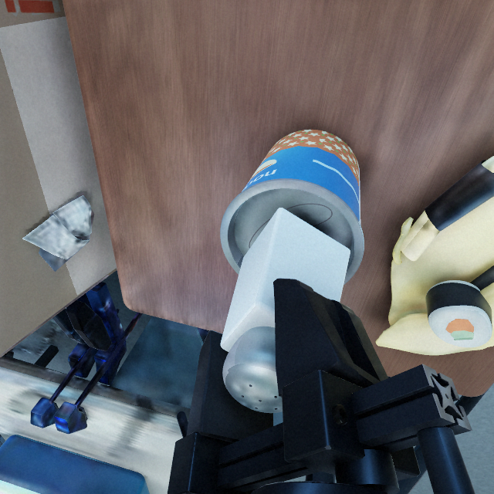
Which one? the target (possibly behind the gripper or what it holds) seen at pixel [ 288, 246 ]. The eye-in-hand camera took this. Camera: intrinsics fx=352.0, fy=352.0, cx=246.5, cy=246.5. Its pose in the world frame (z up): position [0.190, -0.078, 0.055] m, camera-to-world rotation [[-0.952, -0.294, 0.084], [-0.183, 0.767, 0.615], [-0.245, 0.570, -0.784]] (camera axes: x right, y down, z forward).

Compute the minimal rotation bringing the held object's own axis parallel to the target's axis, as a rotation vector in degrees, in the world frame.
[-1, 0, 0]
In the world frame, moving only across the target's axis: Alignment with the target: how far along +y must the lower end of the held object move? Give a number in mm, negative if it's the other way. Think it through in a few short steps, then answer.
Move right ≈ -3.5 mm, along [-1.00, -0.07, 0.00]
Move farther from the camera ≈ -0.5 mm, along [-0.07, 1.00, 0.00]
y: -3.5 × -0.07 + -0.5 × 1.0 = -0.3 mm
Final answer: -0.3
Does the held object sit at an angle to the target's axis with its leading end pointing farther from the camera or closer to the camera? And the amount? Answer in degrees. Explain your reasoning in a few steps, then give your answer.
Leading end at x=294, y=253
50 mm back along its center line: x=274, y=337
If it were straight, that would be at x=274, y=338
The difference has a component of 1.6 px closer to the camera
At about 1.9 px/mm, that's 1.6 / 1.9 = 0.8 mm
Its tail end leans asin(0.8 / 50) = 1° that way, so its leading end points farther from the camera
Final answer: 1 degree farther
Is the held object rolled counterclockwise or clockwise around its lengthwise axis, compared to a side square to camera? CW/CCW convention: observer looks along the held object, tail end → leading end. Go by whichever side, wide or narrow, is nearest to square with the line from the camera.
clockwise
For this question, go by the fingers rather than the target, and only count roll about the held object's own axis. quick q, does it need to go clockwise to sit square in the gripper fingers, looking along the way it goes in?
yes
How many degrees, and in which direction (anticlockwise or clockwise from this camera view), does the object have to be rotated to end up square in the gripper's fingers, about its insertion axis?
10°, clockwise
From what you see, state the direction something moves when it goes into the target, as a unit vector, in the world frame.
[0.00, 0.00, -1.00]
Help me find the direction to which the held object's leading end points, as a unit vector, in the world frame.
[0.00, 0.02, -1.00]
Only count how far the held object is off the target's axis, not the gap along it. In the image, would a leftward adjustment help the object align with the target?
Yes
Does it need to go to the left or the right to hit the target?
left
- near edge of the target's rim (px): x=302, y=190
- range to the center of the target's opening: 16.4 cm
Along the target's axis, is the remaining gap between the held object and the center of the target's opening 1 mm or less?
no
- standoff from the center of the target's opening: 3.4 mm
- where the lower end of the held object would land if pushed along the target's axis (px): x=295, y=249
